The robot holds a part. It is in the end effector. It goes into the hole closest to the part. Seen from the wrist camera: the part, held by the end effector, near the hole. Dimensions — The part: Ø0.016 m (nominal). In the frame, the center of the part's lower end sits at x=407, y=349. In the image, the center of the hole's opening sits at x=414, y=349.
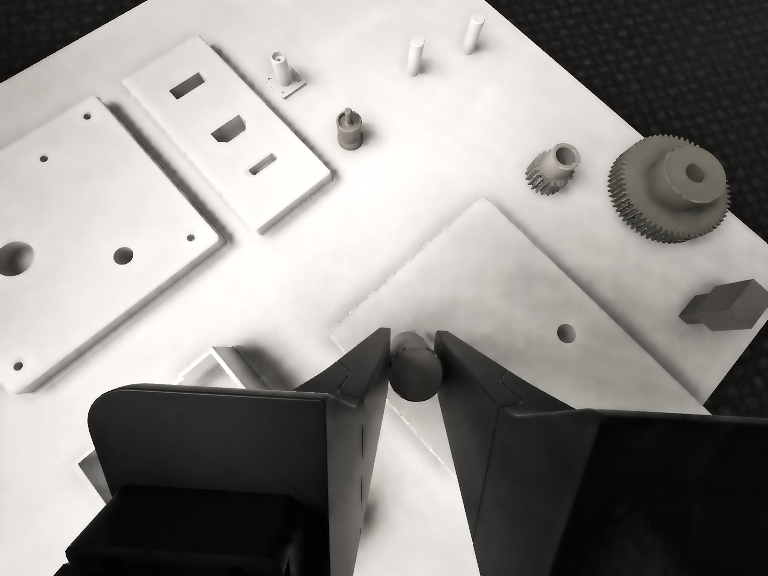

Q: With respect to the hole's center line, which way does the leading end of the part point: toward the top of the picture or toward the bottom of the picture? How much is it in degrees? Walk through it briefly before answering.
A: Leading end at x=407, y=349
30 mm back along its center line: x=411, y=361
If it were straight, that would be at x=418, y=348
The difference has a component of 13.0 px toward the bottom of the picture
At about 2.93 px/mm, that's 13.0 / 2.93 = 4.4 mm
Its rear end leans asin(4.4 / 30) = 8° that way, so its leading end points toward the top of the picture
Final answer: Up, 8 deg
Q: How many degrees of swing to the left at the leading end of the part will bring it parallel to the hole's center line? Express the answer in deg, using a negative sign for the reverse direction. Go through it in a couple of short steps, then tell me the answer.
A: Leading end at x=407, y=349
30 mm back along its center line: x=411, y=361
If it were straight, that would be at x=418, y=348
The difference has a component of 6.8 px to the left
At about 2.84 px/mm, that's 6.8 / 2.84 = 2.4 mm
Its rear end leans asin(2.4 / 30) = 5° that way, so its leading end points to the right
Final answer: 5
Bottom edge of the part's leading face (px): x=407, y=367
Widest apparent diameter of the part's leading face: 36 px
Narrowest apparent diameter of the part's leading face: 36 px
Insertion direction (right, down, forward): [-0.05, 0.21, 0.98]
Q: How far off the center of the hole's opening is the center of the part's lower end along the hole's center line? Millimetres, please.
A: Unclear when looking along the axis: about 0 to 7 mm. A look from the side would settle it.
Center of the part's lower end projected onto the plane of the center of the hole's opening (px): x=406, y=349
